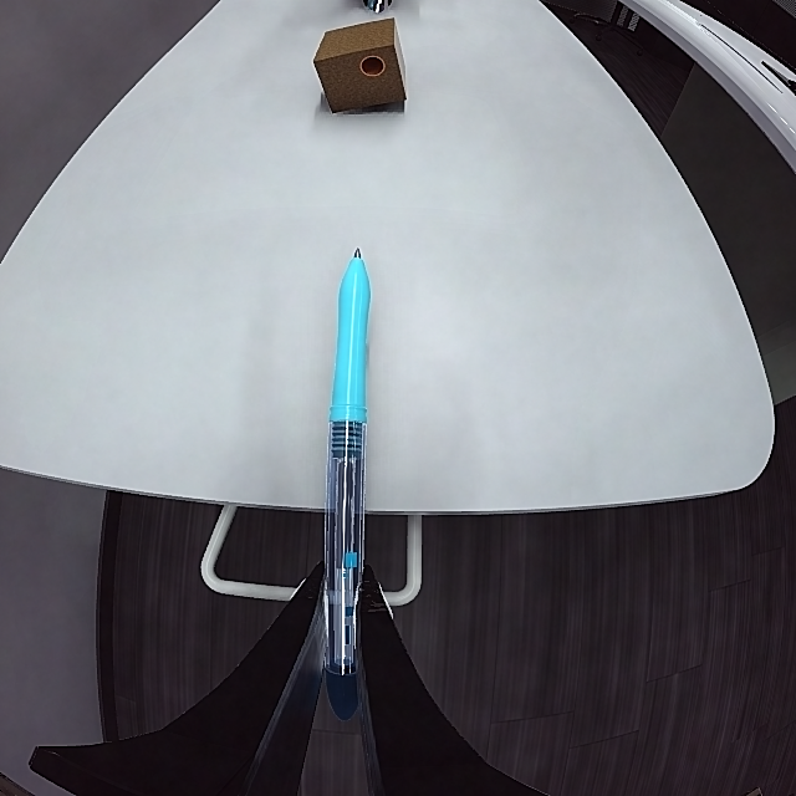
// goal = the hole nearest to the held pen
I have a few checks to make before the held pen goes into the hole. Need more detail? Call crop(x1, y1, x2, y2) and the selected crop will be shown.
crop(180, 0, 620, 440)
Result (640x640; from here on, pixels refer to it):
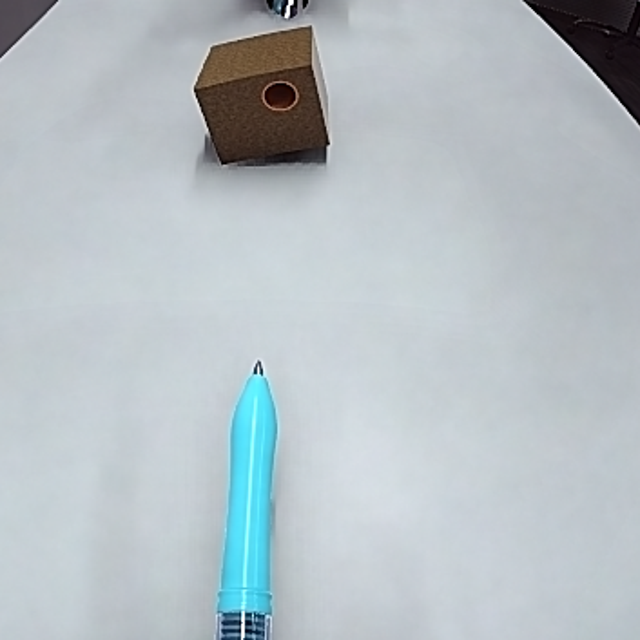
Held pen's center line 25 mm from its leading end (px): (251, 465)

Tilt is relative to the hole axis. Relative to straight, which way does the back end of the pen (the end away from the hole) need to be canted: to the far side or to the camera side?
Camera side

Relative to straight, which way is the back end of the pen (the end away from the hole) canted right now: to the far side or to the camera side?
Far side
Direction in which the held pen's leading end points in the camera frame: [0.02, -0.98, 0.21]
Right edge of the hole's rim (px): (296, 97)
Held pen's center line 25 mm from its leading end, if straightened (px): (253, 457)
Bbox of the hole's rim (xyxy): [264, 83, 296, 108]
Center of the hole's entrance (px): (280, 96)
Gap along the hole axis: 142.8 mm
